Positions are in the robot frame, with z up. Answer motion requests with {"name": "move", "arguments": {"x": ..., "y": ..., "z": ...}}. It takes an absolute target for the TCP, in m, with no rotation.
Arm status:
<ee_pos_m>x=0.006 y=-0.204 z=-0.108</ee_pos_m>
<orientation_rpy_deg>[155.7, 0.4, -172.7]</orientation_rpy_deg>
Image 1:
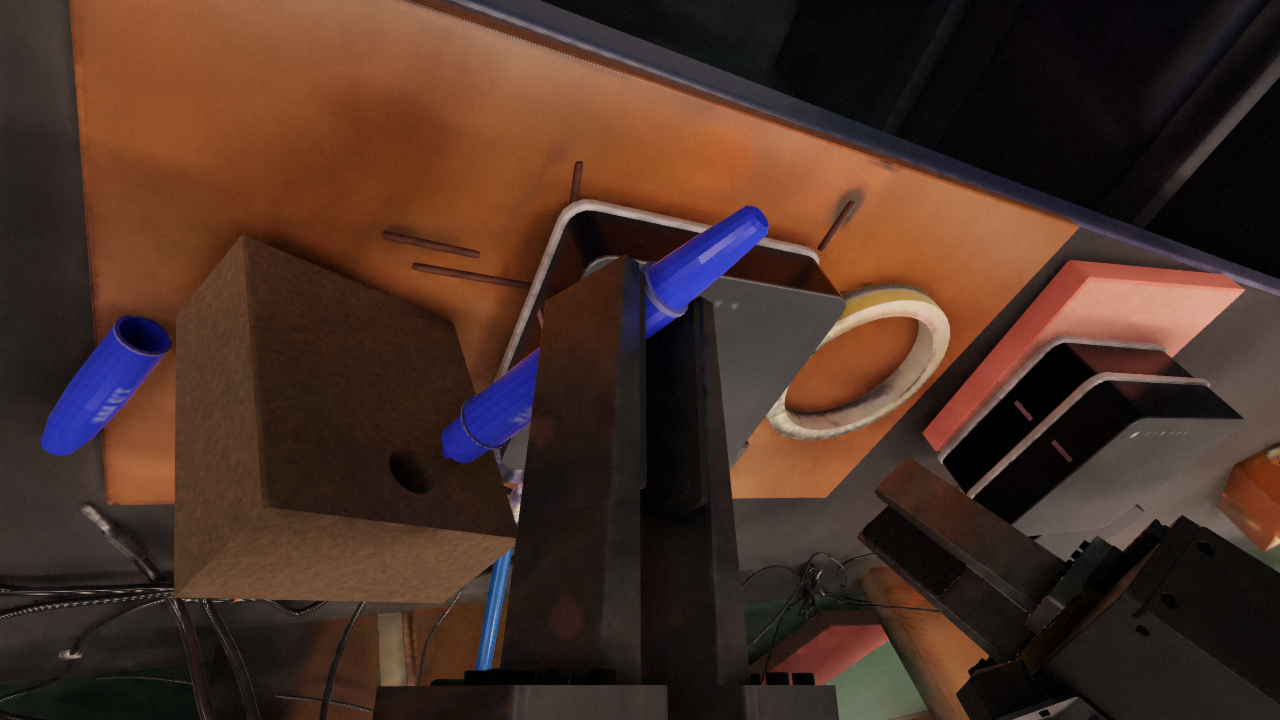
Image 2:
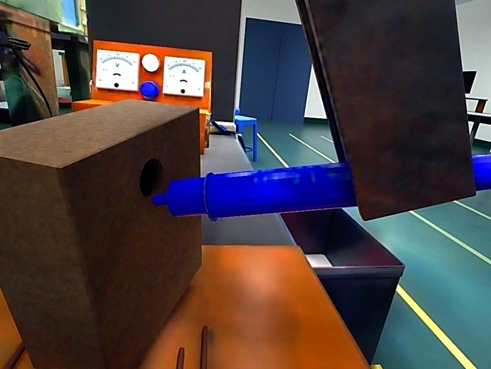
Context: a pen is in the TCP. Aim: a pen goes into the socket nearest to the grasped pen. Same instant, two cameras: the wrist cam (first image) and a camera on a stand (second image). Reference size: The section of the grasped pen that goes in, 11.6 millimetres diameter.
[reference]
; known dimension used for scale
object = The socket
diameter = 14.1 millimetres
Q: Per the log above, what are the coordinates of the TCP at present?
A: x=0.006 y=-0.204 z=-0.108

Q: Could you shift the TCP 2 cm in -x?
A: {"name": "move", "arguments": {"x": -0.014, "y": -0.204, "z": -0.108}}
